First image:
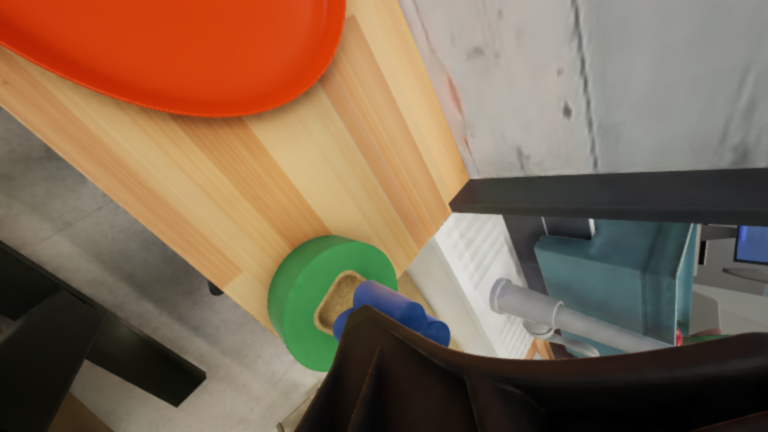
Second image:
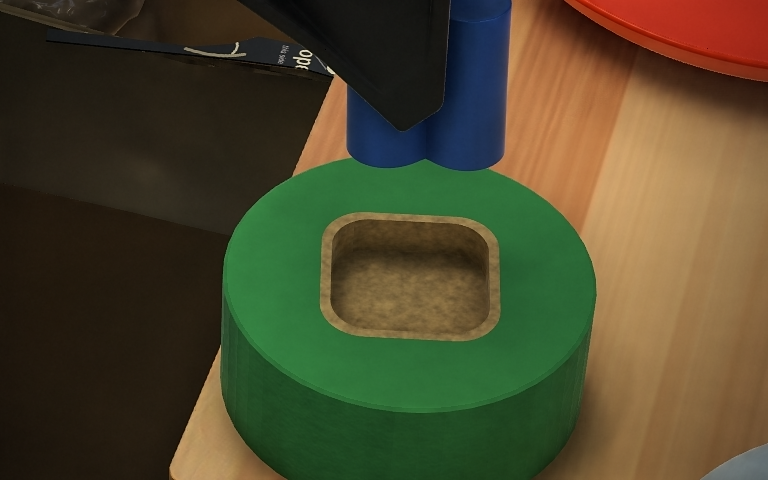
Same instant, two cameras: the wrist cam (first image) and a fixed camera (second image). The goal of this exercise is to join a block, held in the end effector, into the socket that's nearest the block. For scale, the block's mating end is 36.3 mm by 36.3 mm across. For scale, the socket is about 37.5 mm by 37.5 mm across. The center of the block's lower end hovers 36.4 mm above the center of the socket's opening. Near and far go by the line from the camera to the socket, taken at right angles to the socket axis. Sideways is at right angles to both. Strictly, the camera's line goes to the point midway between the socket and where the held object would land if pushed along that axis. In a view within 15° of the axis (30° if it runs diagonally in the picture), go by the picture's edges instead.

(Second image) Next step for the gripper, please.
Swing the block's rear end 3 degrees right and 8 degrees toward the camera, pivoting on its leading end. Move the block 1 mm left and 11 mm toward the camera. Then guide it straight in.
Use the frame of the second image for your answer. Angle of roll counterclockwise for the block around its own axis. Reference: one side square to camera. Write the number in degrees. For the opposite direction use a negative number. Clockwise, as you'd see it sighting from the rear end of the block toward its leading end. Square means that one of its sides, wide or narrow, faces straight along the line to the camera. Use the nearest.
-1
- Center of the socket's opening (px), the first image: [349, 306]
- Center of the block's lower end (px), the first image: [370, 318]
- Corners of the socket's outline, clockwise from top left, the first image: [345, 269], [380, 293], [353, 341], [312, 321]
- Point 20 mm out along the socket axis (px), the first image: [365, 317]
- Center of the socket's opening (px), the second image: [410, 275]
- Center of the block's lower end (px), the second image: [426, 127]
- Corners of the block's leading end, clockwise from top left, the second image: [351, 83], [505, 88], [504, 173], [344, 167]
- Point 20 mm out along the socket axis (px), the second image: [415, 212]
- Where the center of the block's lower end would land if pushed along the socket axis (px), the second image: [416, 242]
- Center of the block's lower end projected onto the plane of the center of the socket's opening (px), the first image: [338, 297]
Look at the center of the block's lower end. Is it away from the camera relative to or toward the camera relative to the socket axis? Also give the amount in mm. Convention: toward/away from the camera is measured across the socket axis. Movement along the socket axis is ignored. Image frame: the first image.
11 mm toward
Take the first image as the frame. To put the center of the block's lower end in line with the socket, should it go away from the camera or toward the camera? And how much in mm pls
11 mm away
